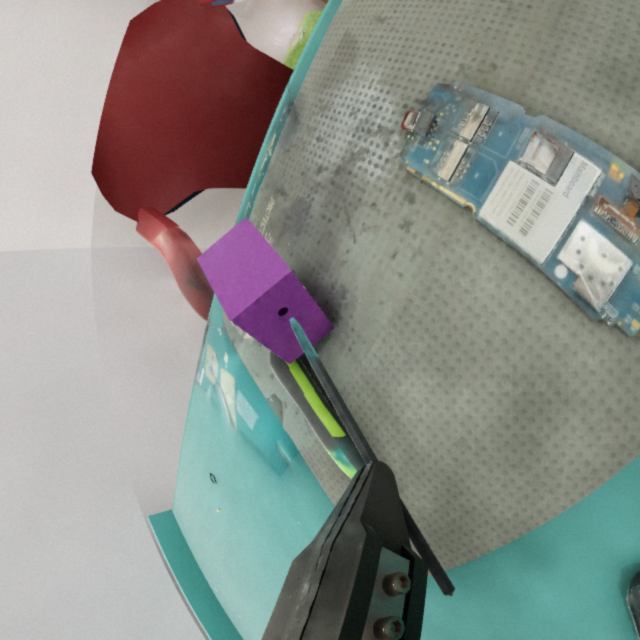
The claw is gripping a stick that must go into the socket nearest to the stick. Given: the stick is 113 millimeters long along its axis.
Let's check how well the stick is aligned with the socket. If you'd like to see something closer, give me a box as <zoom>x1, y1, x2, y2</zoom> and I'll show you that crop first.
<zoom>240, 240, 370, 370</zoom>
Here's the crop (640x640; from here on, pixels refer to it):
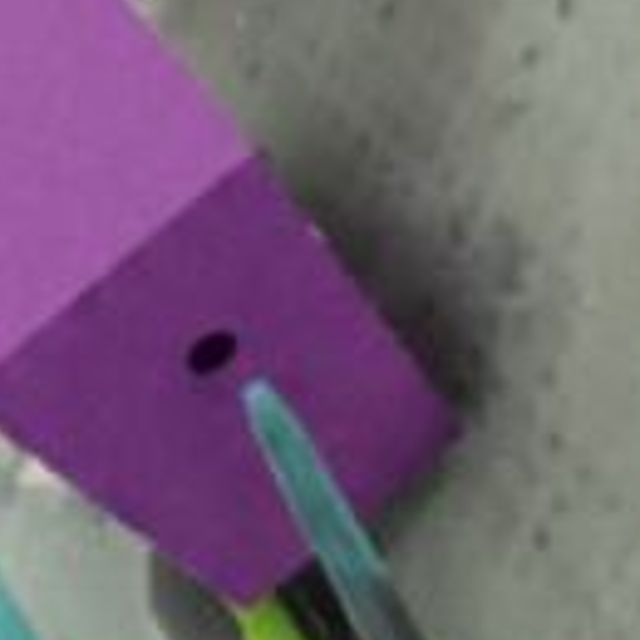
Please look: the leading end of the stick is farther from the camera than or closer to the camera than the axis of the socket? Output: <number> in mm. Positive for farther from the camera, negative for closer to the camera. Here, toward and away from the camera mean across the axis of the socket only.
-5.9
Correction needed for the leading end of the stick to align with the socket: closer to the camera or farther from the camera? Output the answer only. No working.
Farther
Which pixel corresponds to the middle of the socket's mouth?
(212, 352)
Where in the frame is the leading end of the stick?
(255, 390)
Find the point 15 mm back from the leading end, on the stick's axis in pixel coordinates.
(335, 536)
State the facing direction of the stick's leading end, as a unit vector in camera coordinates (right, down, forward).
[-0.44, -0.72, 0.54]
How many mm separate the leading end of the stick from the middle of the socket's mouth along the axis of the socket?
10.0 mm
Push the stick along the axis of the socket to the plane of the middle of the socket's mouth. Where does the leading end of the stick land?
(196, 310)
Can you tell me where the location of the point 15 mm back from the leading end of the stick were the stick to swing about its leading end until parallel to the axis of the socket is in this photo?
(354, 524)
